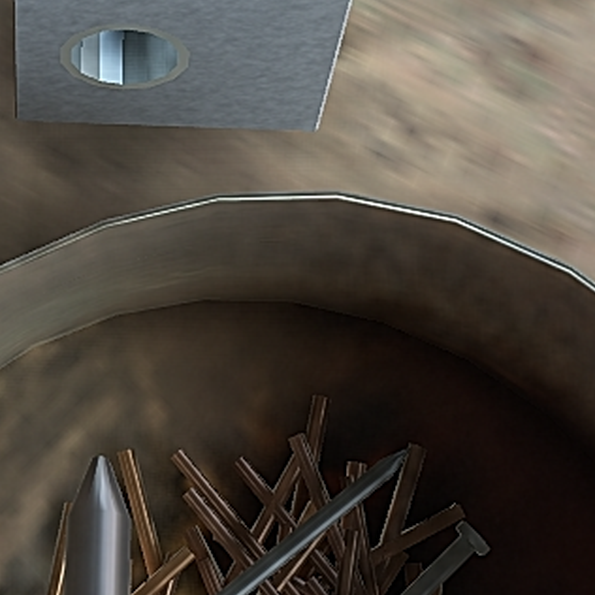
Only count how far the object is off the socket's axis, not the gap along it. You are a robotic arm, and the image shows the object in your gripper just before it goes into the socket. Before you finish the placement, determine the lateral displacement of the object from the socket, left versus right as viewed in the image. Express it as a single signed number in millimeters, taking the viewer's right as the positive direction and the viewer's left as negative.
-2 mm

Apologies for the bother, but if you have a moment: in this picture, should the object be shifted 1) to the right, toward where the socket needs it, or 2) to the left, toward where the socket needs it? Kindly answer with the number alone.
1

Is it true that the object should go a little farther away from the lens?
No

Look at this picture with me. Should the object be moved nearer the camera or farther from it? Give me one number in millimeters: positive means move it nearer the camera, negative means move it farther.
+5 mm

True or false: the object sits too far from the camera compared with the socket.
True
